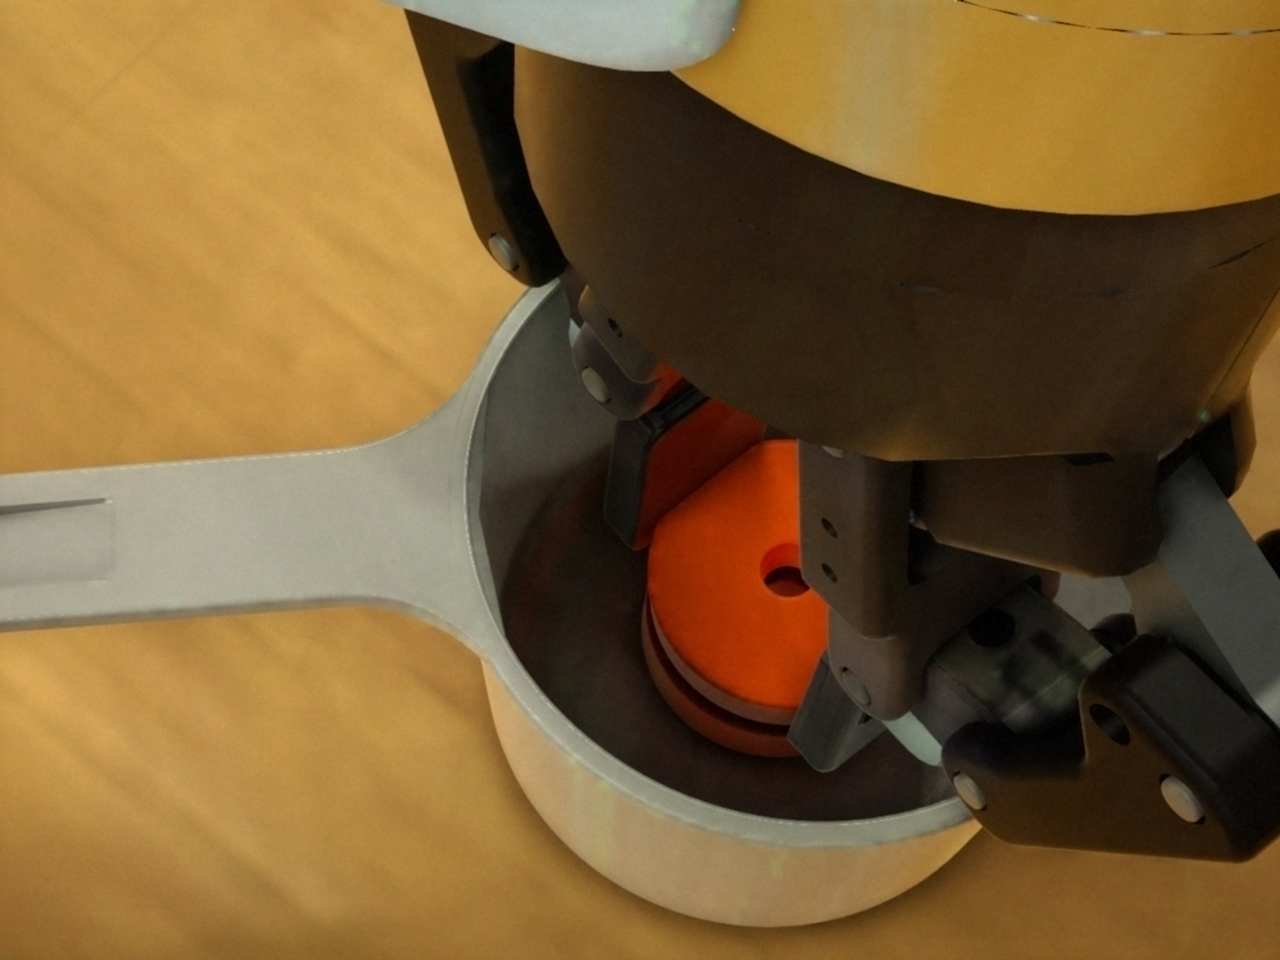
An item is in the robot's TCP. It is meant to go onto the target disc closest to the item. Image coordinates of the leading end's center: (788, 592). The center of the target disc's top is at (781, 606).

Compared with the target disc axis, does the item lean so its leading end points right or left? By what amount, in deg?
4° right
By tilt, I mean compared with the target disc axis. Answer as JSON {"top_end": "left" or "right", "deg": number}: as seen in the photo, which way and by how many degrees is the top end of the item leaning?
{"top_end": "left", "deg": 4}
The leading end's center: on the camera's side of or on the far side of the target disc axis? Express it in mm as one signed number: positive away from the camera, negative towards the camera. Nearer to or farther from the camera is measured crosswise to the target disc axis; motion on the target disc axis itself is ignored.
-0.2
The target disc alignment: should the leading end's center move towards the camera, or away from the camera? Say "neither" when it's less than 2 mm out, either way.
neither
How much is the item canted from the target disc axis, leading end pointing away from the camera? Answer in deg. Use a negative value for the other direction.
6
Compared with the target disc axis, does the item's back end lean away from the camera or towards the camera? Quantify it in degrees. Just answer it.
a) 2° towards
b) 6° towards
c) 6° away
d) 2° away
b
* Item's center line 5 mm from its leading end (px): (788, 581)
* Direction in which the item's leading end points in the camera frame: [0.03, 0.33, 0.94]
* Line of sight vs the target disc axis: 23°
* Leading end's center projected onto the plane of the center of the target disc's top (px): (783, 608)
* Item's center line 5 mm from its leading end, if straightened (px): (792, 578)
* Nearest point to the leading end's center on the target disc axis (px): (786, 590)
